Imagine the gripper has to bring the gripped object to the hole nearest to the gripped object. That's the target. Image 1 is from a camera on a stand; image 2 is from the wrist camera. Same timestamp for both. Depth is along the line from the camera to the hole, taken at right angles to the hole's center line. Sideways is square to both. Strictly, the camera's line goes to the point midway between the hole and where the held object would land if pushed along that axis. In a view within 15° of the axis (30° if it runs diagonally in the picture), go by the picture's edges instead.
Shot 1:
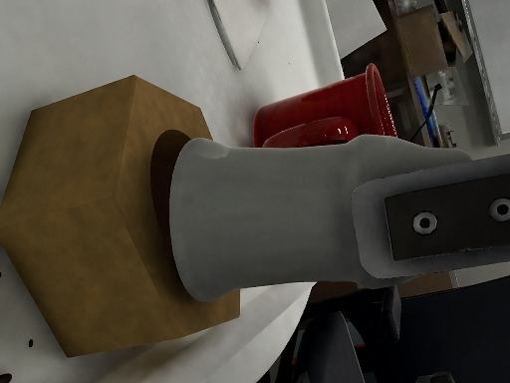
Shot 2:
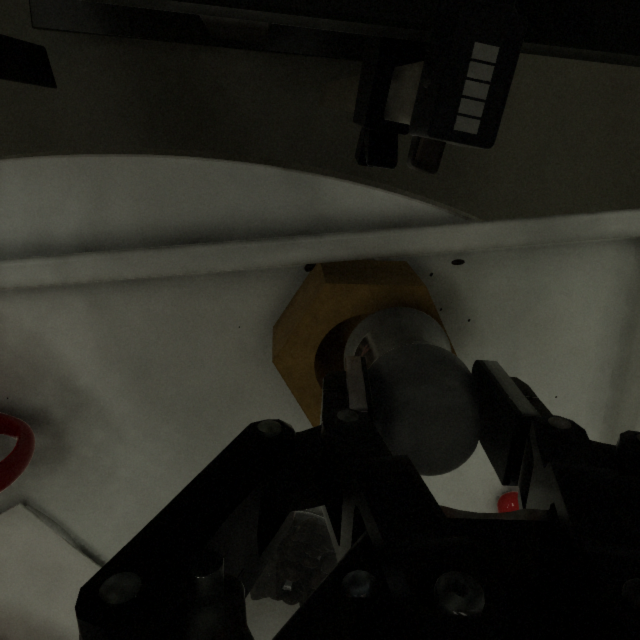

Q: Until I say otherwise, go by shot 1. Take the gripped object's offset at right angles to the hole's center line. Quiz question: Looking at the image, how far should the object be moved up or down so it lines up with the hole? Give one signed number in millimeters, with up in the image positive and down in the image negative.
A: +4.4 mm
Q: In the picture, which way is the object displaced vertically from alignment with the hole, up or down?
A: Down
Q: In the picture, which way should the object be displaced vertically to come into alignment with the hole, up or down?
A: Up
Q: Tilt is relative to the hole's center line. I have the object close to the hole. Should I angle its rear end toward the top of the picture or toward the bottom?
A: Top
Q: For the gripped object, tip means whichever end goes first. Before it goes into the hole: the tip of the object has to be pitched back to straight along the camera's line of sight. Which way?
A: Away from the lens
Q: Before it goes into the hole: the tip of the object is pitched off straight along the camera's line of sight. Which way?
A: Toward the lens
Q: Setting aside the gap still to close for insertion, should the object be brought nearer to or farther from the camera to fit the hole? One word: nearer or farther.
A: farther
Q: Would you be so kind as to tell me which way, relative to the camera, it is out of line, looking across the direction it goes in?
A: Toward the camera
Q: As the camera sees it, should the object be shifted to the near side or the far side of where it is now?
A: the far side
